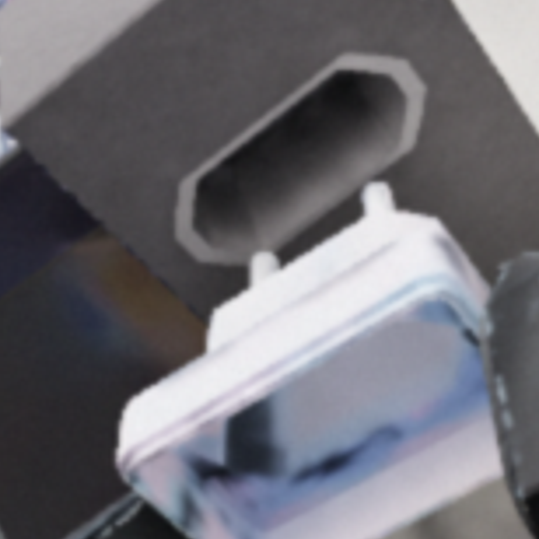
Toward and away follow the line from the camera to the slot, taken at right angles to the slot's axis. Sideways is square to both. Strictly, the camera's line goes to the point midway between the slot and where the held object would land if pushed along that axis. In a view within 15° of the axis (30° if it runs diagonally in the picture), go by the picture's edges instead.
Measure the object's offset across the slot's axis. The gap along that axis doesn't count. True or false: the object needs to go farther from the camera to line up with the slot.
False
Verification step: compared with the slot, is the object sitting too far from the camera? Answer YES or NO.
YES
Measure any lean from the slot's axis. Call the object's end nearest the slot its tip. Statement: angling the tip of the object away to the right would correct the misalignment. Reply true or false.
false
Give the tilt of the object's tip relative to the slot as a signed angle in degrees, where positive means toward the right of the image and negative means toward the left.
+10°
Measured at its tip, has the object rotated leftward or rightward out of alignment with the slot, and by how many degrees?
Rightward, 10°
